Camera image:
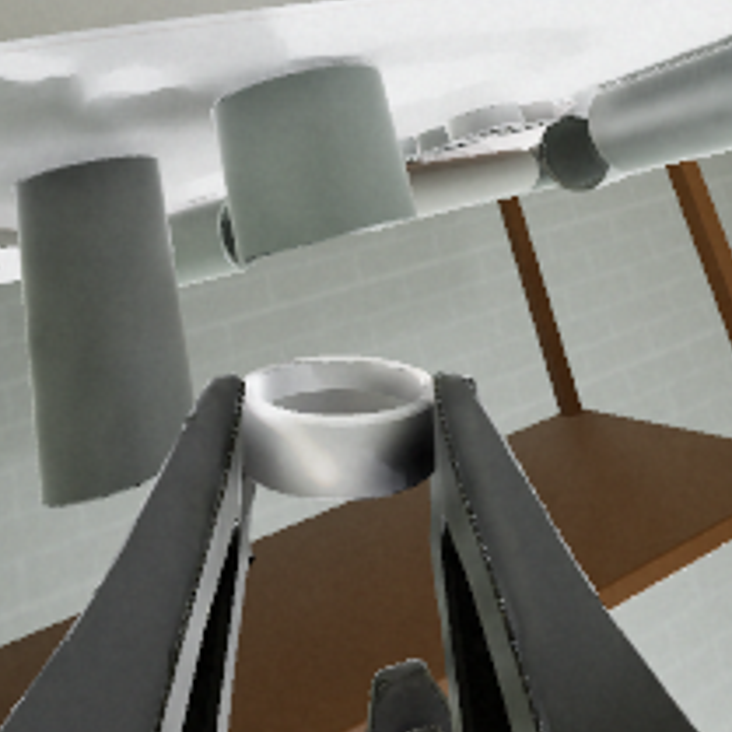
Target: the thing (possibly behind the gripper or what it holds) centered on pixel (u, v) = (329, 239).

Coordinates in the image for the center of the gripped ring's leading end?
(338, 384)
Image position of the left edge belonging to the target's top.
(238, 262)
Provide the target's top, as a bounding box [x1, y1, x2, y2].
[238, 217, 418, 262]
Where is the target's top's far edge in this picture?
(328, 239)
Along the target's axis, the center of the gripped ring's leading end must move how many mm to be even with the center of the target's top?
17.4 mm
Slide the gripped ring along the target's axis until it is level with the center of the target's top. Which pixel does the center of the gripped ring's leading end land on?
(309, 245)
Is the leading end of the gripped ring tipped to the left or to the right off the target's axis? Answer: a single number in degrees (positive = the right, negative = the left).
13
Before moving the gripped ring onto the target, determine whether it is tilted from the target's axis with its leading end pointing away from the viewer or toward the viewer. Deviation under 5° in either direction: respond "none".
Toward
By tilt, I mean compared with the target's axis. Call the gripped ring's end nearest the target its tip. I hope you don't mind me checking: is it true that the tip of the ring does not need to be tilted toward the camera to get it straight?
Yes
